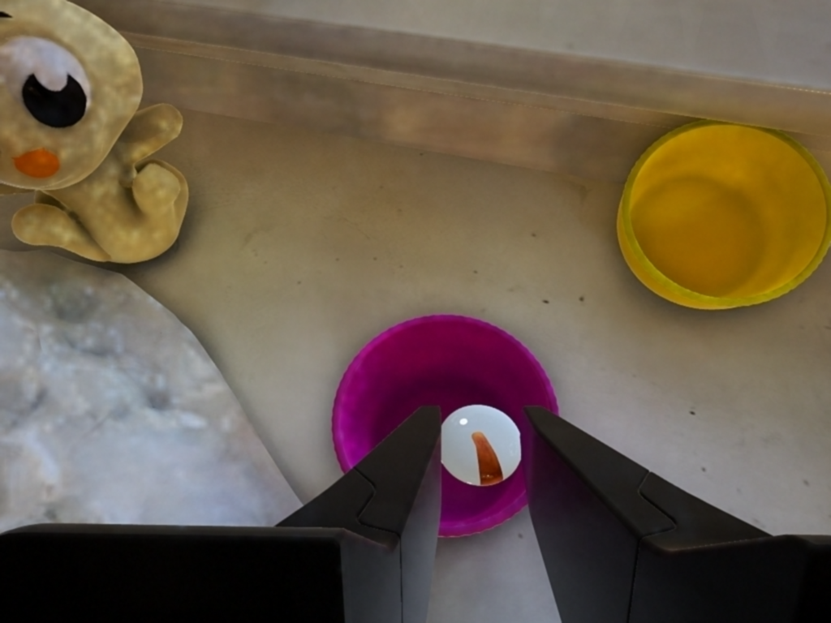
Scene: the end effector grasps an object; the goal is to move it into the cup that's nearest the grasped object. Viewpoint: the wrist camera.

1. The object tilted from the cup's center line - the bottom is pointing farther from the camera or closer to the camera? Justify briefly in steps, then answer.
If it were straight, the object would be seen about 15° from end-on
It's seen about 27° from end-on
Its top leans 27 - 15 = 12° farther from the camera, so its bottom points closer to the camera
=> closer
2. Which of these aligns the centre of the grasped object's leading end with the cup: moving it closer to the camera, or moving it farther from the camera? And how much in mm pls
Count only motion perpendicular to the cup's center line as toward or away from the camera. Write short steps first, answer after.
Bottom at [478, 450], cup at [444, 412]
Gap along the axis ≈ 17.2 mm
Pushed straight in, it lands at [474, 468]
Its miss has a component of 51.3 px closer to the camera
Scale that way ≈ 3.93 px/mm
Offset = 51.3 / 3.93 = 13.1 mm
=> farther, 13.1 mm
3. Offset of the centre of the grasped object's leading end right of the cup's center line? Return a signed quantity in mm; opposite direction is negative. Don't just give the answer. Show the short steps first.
Bottom at [478, 450], cup at [444, 412]
Gap along the axis ≈ 17.2 mm
Pushed straight in, it lands at [474, 468]
Its miss has a component of 35.3 px right
Scale that way ≈ 4.0 px/mm
Offset = 35.3 / 4.0 = 8.8 mm
=> 8.8
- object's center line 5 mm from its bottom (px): [480, 439]
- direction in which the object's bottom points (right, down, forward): [0.03, 0.66, 0.75]
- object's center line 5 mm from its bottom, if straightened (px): [480, 444]
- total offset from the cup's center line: 15.7 mm
